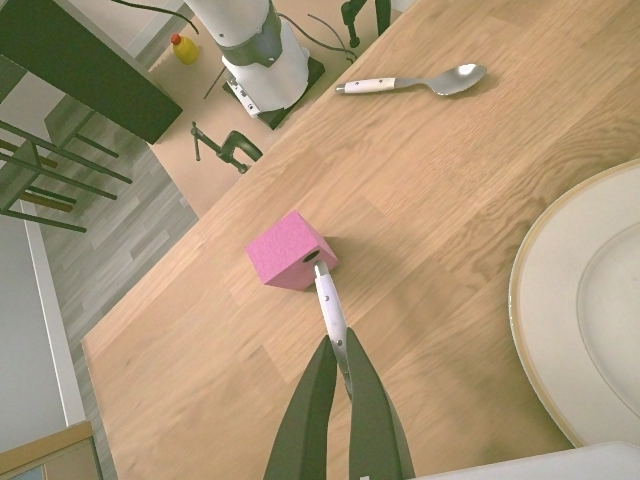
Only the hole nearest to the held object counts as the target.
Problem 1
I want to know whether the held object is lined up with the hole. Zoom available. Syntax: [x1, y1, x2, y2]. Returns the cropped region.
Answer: [290, 230, 400, 340]
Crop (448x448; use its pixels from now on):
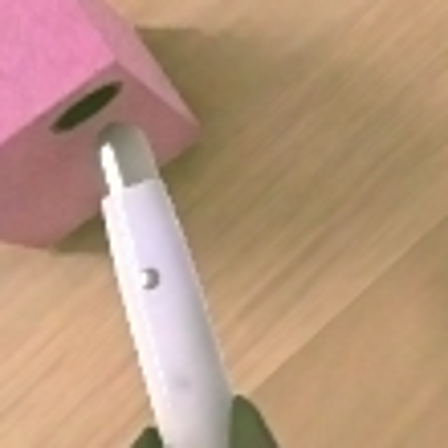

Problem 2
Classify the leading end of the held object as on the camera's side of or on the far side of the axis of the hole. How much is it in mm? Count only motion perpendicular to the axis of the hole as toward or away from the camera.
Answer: Hard to tell from this view: probably between 0.0 mm and 10.0 mm to the far side. A closer look or another angle would help.

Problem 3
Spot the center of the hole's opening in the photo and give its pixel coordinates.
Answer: (87, 107)

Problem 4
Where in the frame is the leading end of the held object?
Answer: (112, 123)

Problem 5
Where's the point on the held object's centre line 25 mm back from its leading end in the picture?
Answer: (146, 238)

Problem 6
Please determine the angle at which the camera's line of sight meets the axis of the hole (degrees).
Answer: 69

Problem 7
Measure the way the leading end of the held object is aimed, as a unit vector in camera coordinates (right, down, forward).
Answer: [-0.27, -0.87, 0.41]

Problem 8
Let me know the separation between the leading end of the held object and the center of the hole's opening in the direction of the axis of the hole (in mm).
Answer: 5.0

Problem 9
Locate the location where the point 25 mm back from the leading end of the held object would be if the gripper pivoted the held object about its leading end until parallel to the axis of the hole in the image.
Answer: (177, 223)

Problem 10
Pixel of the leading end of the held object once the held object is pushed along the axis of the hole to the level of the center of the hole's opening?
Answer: (100, 104)
